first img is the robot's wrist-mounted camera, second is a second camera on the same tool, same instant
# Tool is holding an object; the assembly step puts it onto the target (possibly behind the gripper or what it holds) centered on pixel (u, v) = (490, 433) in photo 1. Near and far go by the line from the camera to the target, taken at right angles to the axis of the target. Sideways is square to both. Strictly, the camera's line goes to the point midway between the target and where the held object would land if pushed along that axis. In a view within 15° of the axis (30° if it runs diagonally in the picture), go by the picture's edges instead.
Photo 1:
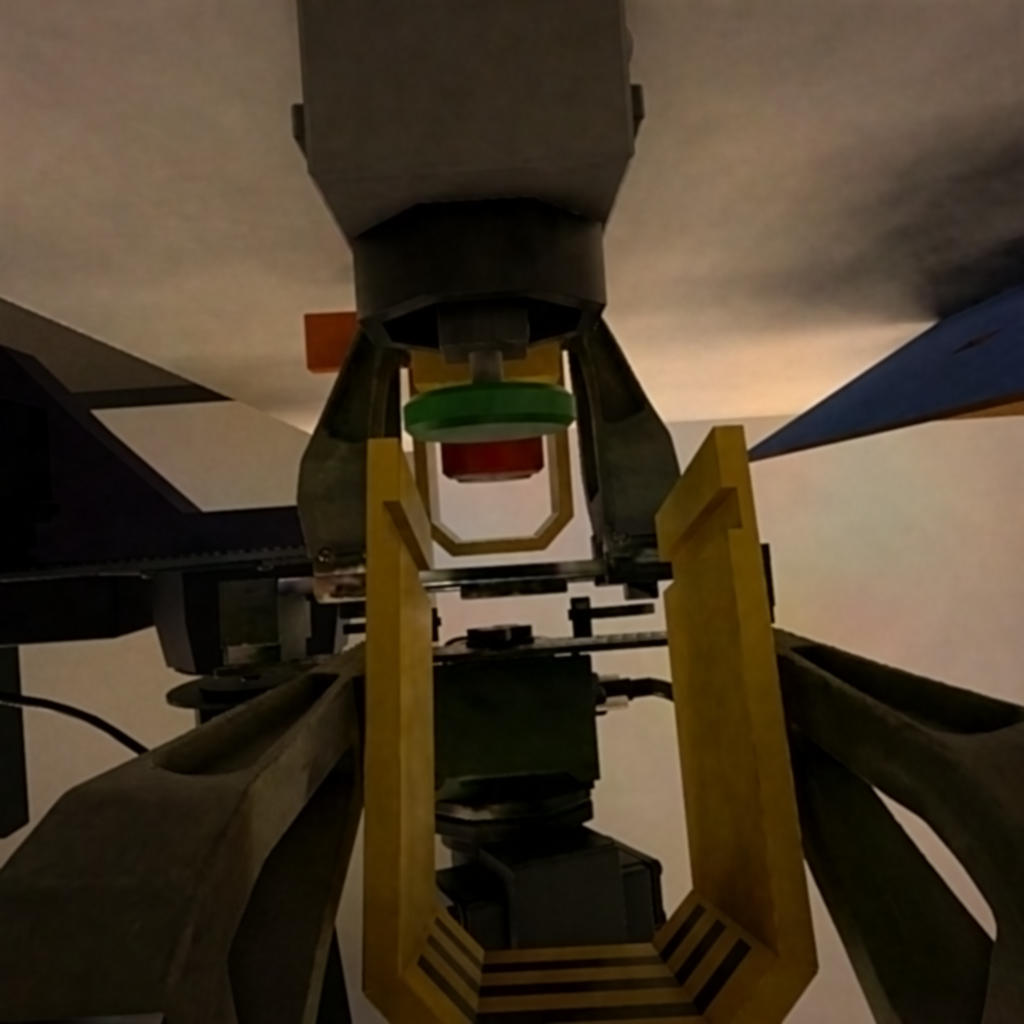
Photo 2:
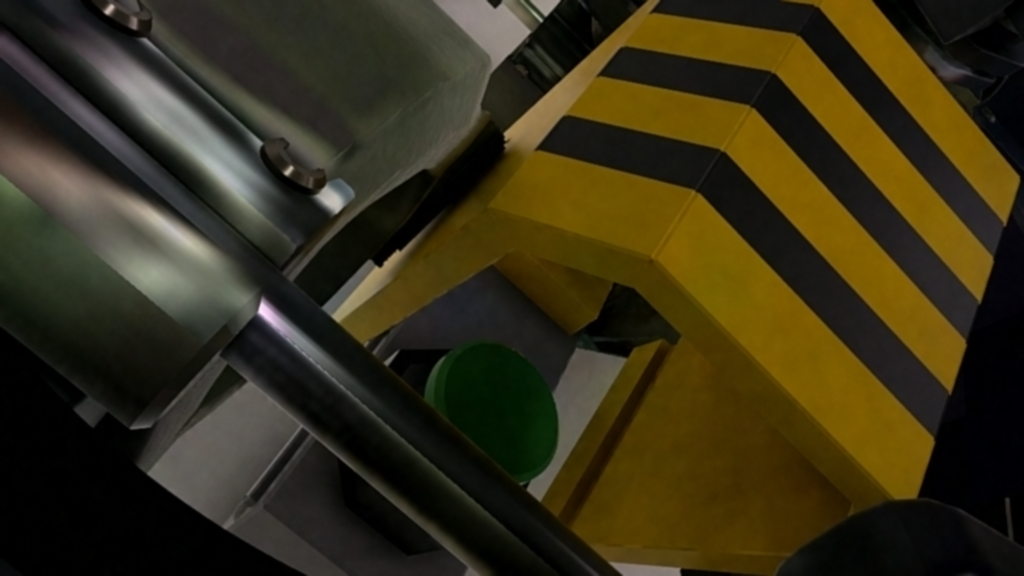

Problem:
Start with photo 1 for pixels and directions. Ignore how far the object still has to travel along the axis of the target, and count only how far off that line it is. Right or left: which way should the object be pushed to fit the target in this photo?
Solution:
It should be pushed to the left.
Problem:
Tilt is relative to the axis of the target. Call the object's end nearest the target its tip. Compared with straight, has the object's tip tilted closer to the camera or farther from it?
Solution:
Farther from the camera.
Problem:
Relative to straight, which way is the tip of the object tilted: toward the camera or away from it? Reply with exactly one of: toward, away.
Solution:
away
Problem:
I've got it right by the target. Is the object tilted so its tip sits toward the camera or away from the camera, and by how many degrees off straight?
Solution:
Tip away from the camera, 16°
